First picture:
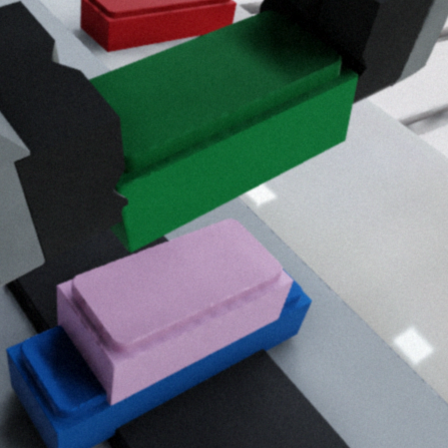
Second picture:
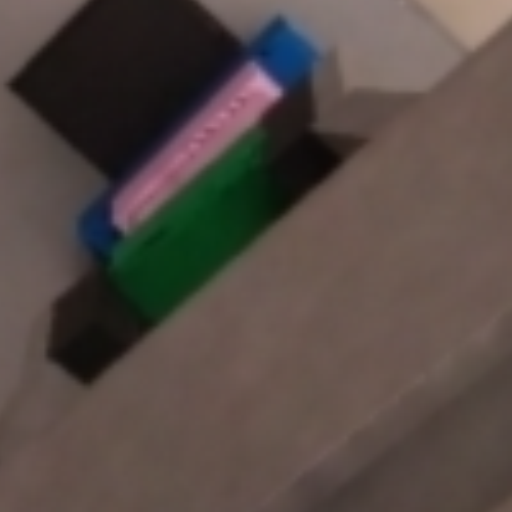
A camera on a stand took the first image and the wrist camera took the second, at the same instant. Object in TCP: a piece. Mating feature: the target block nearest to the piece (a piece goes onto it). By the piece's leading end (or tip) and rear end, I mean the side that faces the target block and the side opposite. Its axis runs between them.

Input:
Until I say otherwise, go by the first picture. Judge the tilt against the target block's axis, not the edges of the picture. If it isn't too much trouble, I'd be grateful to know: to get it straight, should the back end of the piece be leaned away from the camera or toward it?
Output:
Away

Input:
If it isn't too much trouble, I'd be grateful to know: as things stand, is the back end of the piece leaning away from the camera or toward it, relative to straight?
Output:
Toward

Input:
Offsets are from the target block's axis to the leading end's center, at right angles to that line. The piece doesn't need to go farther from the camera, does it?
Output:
No, it doesn't.

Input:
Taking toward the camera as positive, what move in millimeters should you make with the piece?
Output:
2.4 mm

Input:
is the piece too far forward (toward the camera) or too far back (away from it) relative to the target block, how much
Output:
too far back, 2.4 mm

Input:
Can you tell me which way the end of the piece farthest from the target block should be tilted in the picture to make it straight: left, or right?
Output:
Right
